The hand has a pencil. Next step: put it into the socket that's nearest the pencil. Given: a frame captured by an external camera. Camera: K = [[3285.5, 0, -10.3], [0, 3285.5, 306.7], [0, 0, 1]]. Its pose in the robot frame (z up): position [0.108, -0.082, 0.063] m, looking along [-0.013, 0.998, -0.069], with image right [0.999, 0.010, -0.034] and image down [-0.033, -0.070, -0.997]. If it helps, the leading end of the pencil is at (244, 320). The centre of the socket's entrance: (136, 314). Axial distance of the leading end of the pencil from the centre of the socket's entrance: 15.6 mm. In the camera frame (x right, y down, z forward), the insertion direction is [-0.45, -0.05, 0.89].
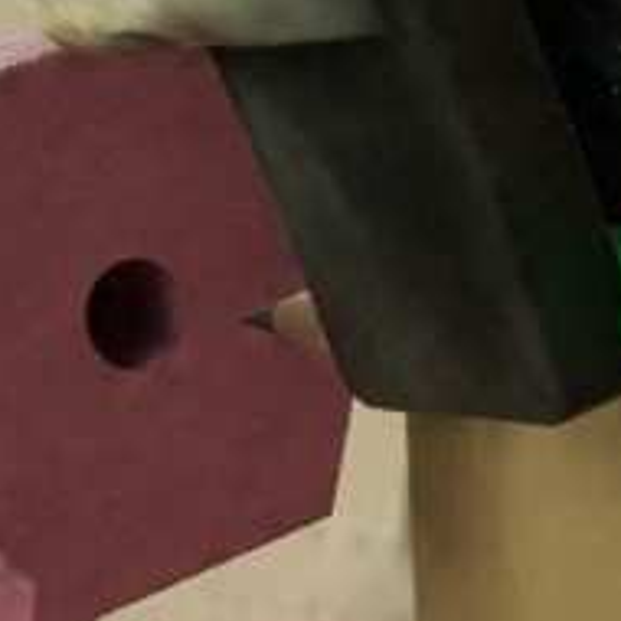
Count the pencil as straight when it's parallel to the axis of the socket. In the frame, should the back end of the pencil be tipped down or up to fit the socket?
down
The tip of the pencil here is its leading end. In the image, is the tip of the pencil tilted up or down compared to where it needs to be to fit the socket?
down
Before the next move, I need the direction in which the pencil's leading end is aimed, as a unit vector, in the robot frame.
[-0.44, 0.90, -0.07]
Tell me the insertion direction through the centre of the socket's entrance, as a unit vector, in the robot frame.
[-0.46, 0.89, 0.00]
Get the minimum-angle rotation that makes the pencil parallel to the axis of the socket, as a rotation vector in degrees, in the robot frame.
[4, 2, 1]
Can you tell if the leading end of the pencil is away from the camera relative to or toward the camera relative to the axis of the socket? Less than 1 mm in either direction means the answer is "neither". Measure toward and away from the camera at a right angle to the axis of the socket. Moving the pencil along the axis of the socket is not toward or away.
neither
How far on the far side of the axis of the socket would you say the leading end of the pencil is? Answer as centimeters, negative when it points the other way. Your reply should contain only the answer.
0.0
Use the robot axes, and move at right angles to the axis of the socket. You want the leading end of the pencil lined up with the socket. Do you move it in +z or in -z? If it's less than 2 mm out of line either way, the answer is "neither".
neither
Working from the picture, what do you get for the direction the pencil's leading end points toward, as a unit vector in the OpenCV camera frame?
[-0.43, 0.03, 0.90]
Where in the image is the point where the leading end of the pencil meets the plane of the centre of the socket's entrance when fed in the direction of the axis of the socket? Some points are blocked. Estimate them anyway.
(132, 309)
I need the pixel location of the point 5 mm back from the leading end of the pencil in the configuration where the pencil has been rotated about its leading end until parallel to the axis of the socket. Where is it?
(282, 324)
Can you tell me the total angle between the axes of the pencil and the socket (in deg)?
4
